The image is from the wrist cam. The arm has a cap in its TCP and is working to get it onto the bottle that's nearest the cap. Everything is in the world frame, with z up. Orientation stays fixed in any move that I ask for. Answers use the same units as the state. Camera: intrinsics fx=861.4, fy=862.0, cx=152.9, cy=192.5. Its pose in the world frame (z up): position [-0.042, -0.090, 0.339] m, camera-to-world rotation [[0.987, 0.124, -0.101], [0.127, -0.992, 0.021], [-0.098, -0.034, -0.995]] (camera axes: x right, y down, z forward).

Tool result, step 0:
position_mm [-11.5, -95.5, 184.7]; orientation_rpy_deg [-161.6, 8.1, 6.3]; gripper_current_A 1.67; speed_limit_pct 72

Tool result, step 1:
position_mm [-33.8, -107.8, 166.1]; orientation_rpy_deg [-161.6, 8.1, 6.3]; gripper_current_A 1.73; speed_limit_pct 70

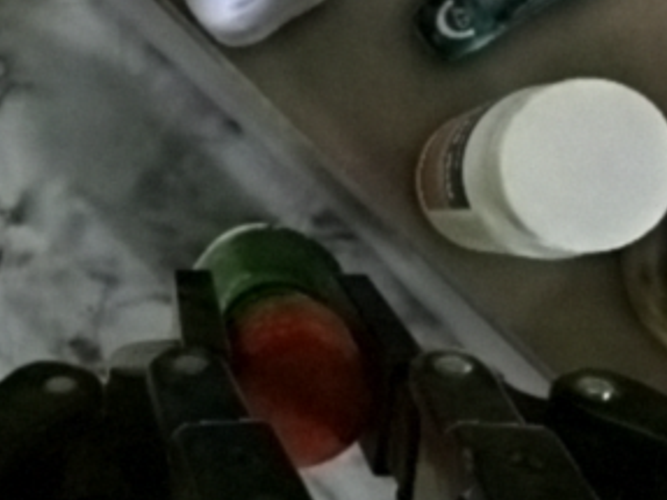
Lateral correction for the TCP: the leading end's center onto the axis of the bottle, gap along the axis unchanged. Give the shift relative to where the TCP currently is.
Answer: [0.3, 0.1, 0.0]
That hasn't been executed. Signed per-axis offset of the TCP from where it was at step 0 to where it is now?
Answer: [-22.3, -12.3, -18.6]
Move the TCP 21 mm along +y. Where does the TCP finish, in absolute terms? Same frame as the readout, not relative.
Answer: [-33.8, -86.8, 166.1]
